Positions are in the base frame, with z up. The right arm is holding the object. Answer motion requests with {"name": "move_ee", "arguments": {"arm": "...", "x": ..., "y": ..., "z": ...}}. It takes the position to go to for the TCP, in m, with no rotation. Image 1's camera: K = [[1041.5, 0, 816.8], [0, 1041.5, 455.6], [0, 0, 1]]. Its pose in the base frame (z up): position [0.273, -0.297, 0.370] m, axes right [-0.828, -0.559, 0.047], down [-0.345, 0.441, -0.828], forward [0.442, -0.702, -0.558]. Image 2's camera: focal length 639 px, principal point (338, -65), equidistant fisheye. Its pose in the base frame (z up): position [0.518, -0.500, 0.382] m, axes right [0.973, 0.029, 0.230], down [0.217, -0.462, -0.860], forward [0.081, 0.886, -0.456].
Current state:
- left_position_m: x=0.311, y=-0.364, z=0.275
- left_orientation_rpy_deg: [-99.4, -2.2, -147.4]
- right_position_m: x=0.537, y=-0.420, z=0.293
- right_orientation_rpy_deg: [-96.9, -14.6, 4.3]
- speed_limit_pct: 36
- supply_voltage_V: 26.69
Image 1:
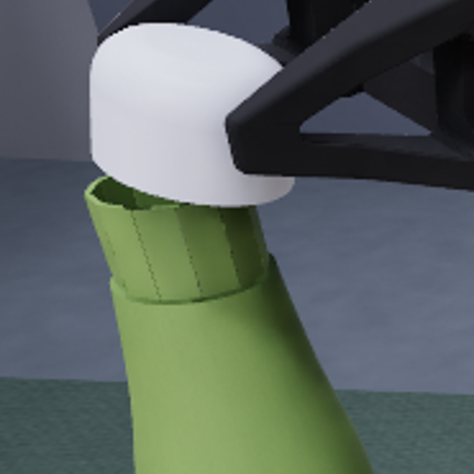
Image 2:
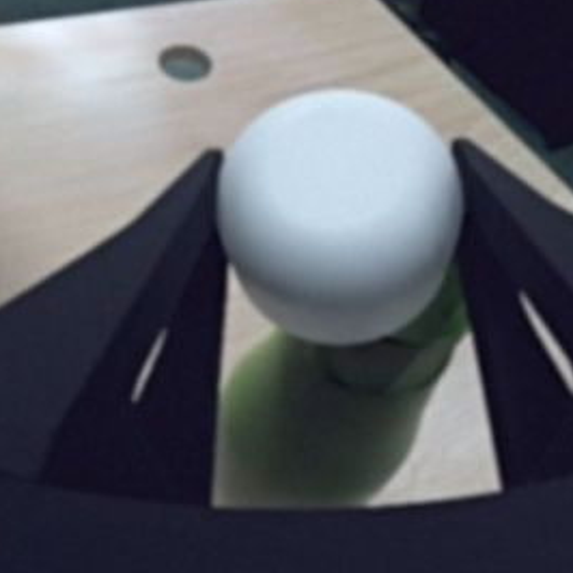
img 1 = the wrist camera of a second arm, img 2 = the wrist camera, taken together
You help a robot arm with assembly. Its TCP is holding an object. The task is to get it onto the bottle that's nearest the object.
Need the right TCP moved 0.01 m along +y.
{"name": "move_ee", "arguments": {"arm": "right", "x": 0.537, "y": -0.410, "z": 0.293}}

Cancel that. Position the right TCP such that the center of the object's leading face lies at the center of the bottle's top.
{"name": "move_ee", "arguments": {"arm": "right", "x": 0.554, "y": -0.420, "z": 0.285}}

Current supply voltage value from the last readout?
26.69 V
